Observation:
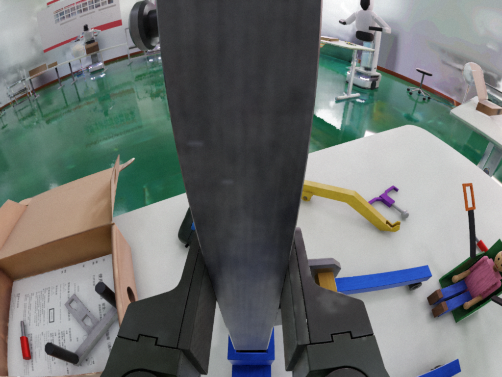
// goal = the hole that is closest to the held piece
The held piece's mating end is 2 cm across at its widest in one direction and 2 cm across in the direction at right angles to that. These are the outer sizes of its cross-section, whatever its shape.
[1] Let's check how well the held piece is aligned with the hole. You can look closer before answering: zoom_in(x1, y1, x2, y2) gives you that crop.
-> zoom_in(170, 267, 280, 377)
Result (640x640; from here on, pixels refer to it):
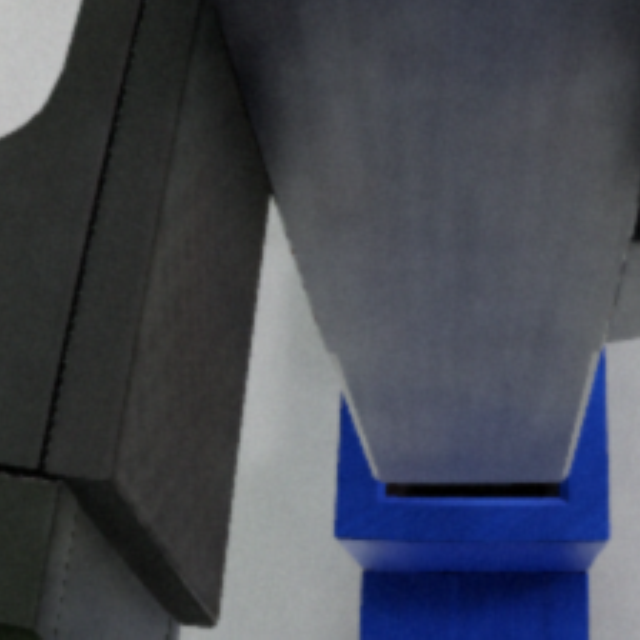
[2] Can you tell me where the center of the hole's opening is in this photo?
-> [473, 418]
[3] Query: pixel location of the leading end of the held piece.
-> [470, 398]
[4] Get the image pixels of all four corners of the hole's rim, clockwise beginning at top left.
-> [387, 335], [561, 337], [563, 500], [380, 498]
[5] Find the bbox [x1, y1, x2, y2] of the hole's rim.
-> [380, 335, 563, 500]
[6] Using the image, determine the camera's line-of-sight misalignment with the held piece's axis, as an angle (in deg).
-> 15
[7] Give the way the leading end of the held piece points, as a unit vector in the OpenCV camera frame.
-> [0.01, 0.77, 0.64]
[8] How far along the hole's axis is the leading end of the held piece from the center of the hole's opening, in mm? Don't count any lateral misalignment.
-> Hard to tell from nearly end-on: about 8 to 27 mm. A side view would help.
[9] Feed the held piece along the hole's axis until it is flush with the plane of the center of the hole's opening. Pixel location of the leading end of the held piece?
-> [472, 433]
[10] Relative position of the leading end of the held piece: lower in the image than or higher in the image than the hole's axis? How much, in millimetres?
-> 2.0 mm lower
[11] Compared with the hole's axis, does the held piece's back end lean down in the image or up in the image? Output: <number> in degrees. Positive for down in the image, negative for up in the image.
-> -2
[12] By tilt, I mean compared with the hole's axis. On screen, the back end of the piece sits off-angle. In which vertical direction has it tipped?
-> Up
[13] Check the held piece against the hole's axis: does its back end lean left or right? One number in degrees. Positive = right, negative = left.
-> 0
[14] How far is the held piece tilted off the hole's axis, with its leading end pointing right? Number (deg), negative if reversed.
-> 0
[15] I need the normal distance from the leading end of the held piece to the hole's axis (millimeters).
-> 2.0
